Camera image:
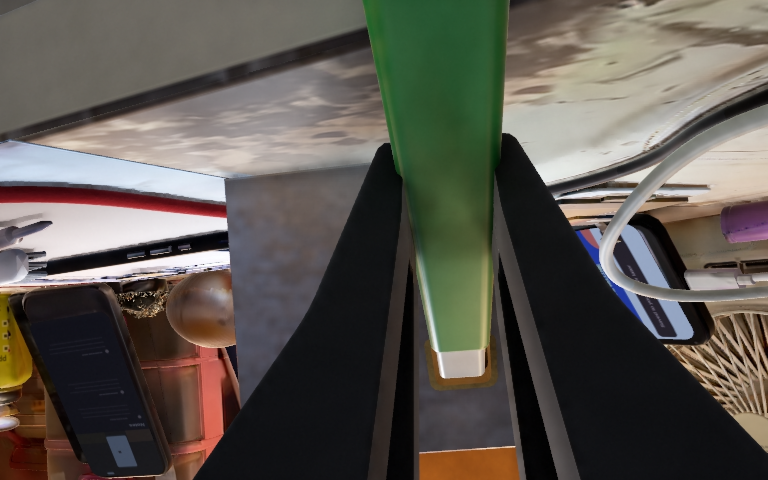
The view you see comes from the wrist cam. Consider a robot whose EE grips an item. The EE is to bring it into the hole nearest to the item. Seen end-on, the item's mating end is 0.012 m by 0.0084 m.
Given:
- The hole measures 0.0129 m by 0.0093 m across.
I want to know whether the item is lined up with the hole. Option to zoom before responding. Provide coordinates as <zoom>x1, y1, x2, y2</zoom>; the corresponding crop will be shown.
<zoom>310, 210, 580, 480</zoom>
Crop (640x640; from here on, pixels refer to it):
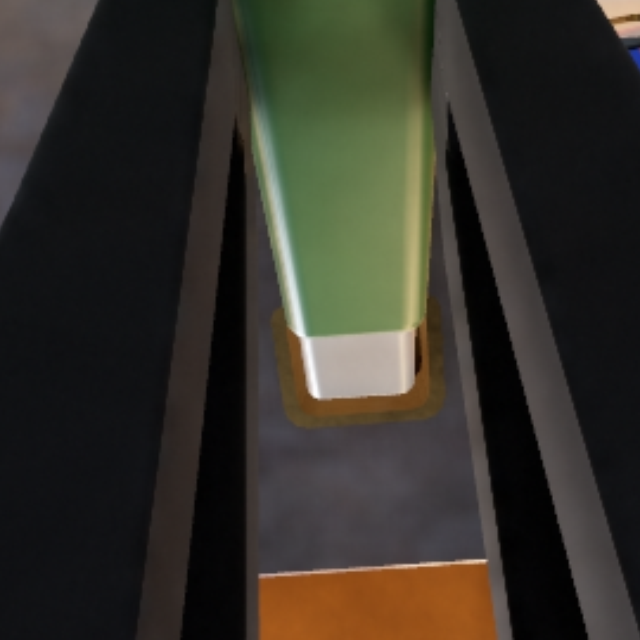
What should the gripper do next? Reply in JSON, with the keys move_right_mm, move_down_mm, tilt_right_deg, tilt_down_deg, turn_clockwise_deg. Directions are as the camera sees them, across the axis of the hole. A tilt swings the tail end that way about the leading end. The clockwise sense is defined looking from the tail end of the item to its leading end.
{"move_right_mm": 0.1, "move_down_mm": 0.0, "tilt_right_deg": 1, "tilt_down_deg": 26, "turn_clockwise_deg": -1}
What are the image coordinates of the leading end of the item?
[359, 364]
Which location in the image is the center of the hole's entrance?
[360, 362]
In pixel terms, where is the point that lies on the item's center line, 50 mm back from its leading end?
[339, 98]
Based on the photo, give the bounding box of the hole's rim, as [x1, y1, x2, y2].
[288, 307, 429, 416]
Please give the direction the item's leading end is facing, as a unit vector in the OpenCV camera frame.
[0.12, 0.50, 0.86]
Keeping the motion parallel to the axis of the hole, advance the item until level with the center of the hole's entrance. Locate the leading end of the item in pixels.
[359, 361]
